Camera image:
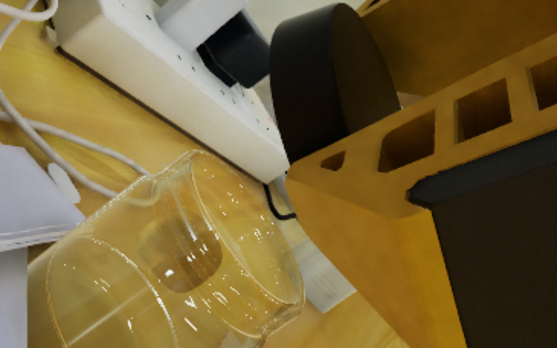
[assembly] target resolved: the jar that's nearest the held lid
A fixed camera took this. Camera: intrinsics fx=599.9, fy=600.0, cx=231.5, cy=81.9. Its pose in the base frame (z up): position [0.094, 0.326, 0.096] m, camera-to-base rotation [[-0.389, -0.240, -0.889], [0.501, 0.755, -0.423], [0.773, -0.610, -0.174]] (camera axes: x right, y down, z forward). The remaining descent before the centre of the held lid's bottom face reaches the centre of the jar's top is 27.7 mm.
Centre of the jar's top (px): (248, 225)
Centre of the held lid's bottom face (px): (318, 127)
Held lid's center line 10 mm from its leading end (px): (360, 116)
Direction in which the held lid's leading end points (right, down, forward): [-0.85, 0.27, 0.45]
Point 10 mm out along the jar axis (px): (281, 200)
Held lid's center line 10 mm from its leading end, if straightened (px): (354, 100)
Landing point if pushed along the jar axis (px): (222, 198)

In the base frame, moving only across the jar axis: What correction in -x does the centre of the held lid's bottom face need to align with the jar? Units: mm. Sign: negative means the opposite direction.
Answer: 6.5

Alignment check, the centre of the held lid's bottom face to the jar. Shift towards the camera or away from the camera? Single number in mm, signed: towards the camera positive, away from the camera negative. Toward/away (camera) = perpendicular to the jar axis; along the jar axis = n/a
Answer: -4.4

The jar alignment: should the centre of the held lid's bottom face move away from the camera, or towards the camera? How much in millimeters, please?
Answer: Away, 4.4 mm

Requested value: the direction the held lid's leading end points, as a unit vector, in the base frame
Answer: [-0.13, -0.41, -0.90]

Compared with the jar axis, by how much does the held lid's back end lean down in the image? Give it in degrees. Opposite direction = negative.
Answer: 21

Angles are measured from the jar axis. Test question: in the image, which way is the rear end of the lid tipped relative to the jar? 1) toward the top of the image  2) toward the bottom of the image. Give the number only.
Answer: 2

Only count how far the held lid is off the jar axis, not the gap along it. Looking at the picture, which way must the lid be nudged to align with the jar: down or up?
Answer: Down

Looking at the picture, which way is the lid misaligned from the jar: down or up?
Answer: Up

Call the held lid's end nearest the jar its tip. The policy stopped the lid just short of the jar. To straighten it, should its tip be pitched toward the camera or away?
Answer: Its tip should be pitched toward the camera.

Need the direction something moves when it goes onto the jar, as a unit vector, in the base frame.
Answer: [0.00, 0.00, -1.00]

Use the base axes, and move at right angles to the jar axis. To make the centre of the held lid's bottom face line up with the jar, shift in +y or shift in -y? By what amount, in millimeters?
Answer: +y, 6.9 mm

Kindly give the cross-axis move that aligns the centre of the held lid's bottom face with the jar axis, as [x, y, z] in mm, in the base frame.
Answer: [-6.5, 6.9, 0.0]
